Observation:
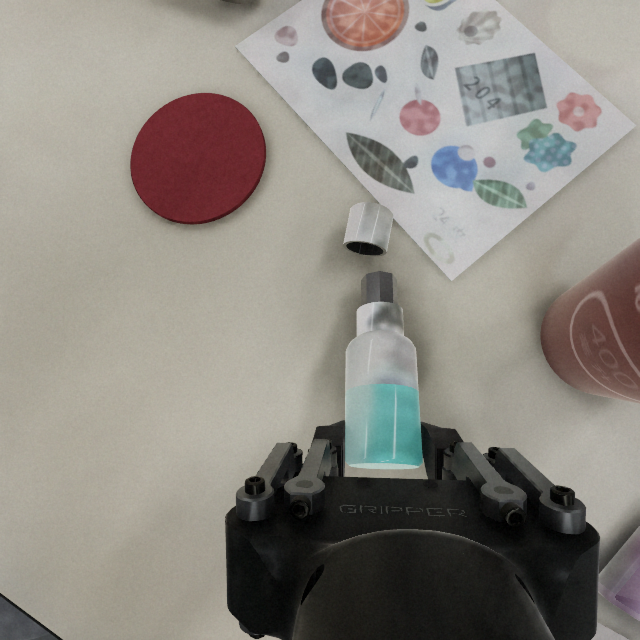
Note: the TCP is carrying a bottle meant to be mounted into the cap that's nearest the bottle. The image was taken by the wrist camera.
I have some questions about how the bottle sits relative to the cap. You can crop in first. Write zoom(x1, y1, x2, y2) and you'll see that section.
zoom(310, 210, 490, 390)
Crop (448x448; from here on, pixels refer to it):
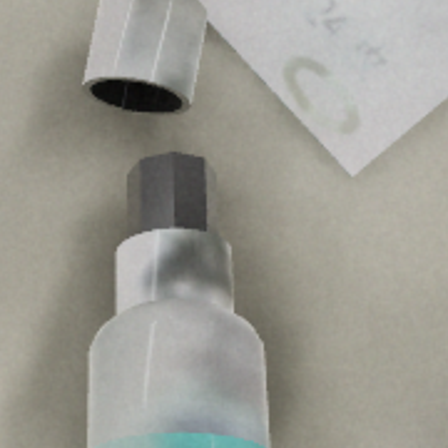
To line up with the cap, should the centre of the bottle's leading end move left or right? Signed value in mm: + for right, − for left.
-11.0
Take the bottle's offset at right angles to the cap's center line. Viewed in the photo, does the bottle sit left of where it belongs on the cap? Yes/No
No
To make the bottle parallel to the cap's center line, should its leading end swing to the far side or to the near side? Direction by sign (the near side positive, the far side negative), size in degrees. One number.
15.1
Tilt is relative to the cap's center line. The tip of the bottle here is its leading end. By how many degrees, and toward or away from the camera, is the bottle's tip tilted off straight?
15.1 degrees, away from the camera.
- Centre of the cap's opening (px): (136, 97)
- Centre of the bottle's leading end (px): (171, 173)
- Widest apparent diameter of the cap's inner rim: 94 px
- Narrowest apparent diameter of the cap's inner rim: 30 px
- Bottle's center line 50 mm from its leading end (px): (176, 385)
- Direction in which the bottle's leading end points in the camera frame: [0.03, -0.92, 0.40]
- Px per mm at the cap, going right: 4.4
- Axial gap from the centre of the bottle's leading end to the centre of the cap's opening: 15.5 mm
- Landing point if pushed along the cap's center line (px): (183, 108)
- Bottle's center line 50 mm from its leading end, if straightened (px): (130, 391)
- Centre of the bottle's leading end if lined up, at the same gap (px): (123, 162)
